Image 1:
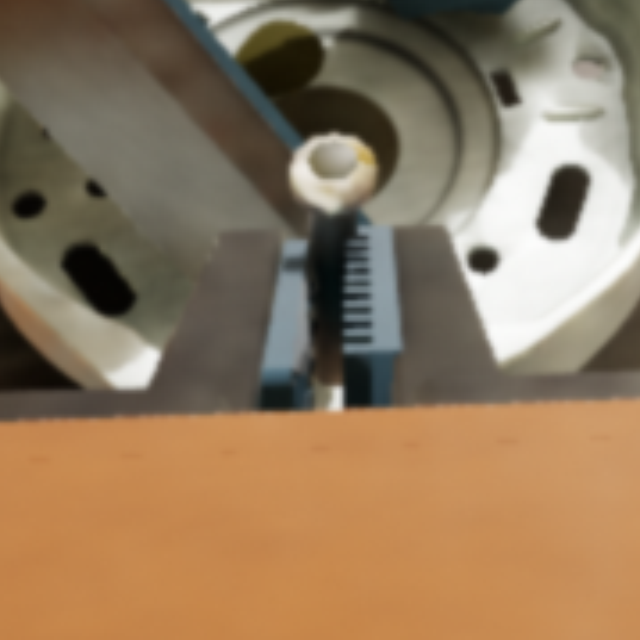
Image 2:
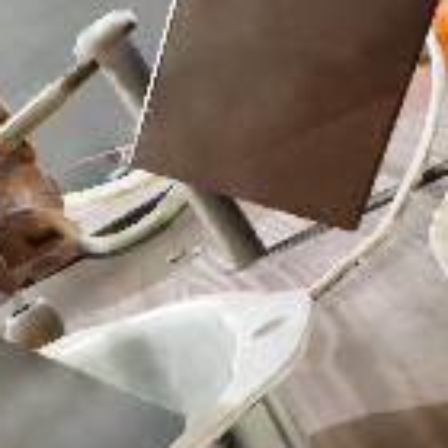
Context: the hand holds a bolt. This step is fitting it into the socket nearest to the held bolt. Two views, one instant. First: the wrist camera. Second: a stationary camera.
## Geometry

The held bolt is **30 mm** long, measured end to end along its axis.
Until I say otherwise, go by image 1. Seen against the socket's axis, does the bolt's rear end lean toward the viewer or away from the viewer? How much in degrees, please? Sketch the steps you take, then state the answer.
If it were straight, the bolt would be seen about 31° from end-on
It's seen about 34° from end-on
Its rear end leans 34 - 31 = 3° away from the viewer, so its leading end points toward the viewer
Final answer: Away, 3°

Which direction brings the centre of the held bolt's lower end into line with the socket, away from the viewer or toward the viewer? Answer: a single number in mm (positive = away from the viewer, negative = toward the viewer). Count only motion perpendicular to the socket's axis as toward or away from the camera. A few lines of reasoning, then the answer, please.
Image 1: leading end at (334,371), socket at (308,397)
Image 2: leading end at (252,261), socket at (270,327)
Let g be the gap along the axis, d the offset away from image 1's camera, and s the offset to the right in image 1
s ≈ 2.6 mm
In image 1 it looks 2.0 mm out along the axis: 0.5 g + 0.87 d - 0.01 s = 2.0
In image 2 it looks 7.2 mm out along the axis: 0.97 g + 0.03 d + 0.25 s = 7.2
Solving: g = 6.8 mm, d = -1.6 mm
Final answer: 1.6

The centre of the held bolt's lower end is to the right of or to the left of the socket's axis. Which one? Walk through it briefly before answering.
Leading end at (334,371), socket at (308,397)
Gap along the axis ≈ 6.8 mm
Pushed straight in, it lands at (335,409)
Its miss has a component of 27.1 px to the right
Scale that way ≈ 10.47 px/mm
Offset = 27.1 / 10.47 = 2.6 mm
Final answer: Right
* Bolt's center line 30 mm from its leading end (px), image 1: (333,162)
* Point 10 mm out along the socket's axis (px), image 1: (305,340)
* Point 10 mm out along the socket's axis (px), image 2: (224,249)
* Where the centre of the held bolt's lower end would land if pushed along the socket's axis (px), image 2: (282,314)
